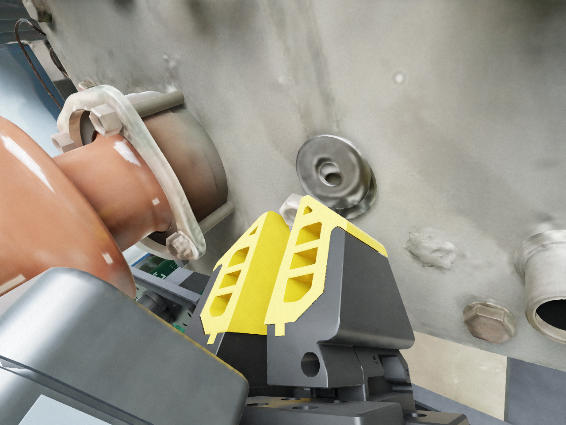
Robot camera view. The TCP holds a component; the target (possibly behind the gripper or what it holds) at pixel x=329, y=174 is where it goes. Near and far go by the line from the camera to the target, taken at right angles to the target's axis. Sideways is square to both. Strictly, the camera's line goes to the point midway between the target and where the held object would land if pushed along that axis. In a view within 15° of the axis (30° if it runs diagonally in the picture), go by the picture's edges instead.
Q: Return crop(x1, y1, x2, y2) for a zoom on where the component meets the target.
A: crop(210, 70, 390, 250)
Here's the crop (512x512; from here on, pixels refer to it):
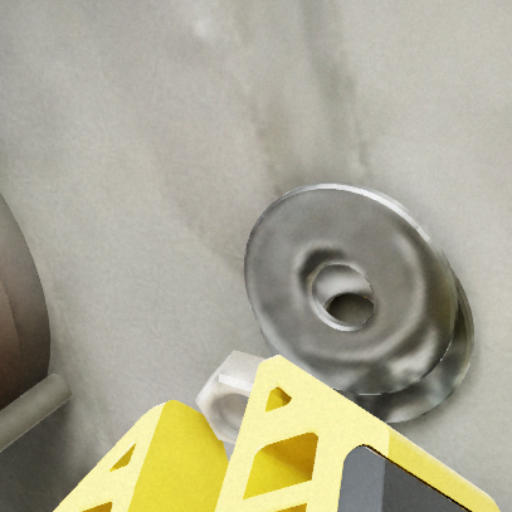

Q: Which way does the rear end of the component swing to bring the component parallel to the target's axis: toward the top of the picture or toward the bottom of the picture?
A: up

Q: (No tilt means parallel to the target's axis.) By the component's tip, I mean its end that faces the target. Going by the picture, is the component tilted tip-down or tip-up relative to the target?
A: tip-up

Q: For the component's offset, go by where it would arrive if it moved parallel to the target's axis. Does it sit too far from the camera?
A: Yes.

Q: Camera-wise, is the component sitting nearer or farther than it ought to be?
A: farther

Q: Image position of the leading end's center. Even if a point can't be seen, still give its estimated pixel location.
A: (256, 390)

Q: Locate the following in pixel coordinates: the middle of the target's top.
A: (340, 297)

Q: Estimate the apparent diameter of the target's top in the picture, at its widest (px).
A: 232 px

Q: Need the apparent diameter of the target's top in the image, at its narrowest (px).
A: 188 px

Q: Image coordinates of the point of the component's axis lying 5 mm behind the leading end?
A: (245, 408)

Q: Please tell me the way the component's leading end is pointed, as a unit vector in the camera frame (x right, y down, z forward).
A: [0.40, -0.63, 0.67]

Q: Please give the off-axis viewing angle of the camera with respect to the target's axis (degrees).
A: 38 degrees

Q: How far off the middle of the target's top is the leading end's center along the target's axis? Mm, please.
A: 25.8 mm

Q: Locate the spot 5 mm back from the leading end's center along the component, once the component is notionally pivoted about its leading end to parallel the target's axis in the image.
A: (241, 405)
